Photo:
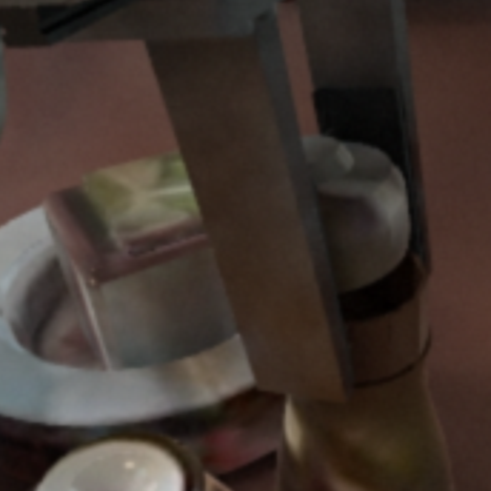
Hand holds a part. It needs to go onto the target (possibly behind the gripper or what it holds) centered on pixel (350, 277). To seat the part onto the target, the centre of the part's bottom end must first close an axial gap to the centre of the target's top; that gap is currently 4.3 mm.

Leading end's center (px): (322, 251)
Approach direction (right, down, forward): [0.05, 0.78, 0.62]
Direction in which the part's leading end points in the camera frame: [0.13, 0.81, 0.57]
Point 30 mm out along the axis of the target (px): (342, 163)
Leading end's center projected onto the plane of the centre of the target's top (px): (324, 266)
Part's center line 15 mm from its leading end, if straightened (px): (317, 196)

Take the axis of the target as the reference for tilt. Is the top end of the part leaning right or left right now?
Left

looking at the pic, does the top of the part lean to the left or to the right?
left

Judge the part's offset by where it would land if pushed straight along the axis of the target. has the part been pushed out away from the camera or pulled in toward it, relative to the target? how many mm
pushed out away from the camera, 5.6 mm

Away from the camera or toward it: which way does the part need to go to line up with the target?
toward

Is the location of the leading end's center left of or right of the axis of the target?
Left

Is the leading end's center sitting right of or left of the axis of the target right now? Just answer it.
Left

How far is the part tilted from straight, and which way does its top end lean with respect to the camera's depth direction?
4 degrees, top end away from the camera

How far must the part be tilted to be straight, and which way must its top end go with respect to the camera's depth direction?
4 degrees, top end toward the camera
